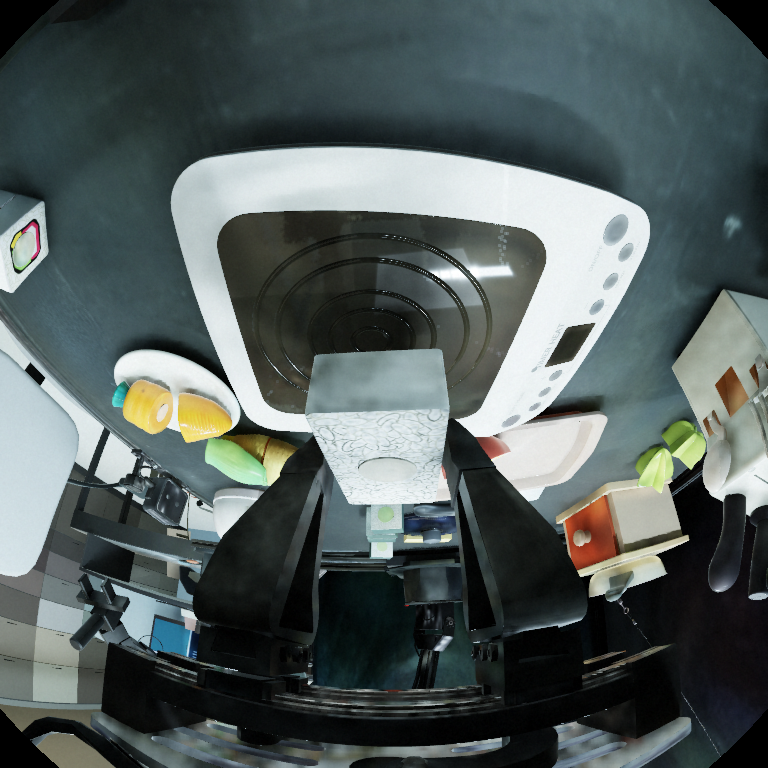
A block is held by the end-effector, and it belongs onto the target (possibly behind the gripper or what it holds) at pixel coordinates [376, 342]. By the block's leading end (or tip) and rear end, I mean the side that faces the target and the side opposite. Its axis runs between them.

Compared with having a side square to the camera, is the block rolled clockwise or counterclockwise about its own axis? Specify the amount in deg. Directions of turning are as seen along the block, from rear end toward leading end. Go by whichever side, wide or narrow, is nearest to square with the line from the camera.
4 degrees counterclockwise
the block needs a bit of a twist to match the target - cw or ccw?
cw
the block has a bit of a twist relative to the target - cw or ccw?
ccw
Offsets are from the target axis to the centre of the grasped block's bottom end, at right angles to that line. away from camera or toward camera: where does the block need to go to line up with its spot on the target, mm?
toward camera, 6 mm
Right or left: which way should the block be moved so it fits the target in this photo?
left
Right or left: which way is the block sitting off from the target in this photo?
right
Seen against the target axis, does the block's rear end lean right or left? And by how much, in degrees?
0 degrees
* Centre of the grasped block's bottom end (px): (386, 418)
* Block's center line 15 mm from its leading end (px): (386, 455)
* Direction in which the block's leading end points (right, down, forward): [0.01, -0.79, 0.62]
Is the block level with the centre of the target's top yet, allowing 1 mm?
No
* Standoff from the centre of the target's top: 32 mm
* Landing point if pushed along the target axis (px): (386, 353)
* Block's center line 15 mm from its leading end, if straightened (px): (386, 456)
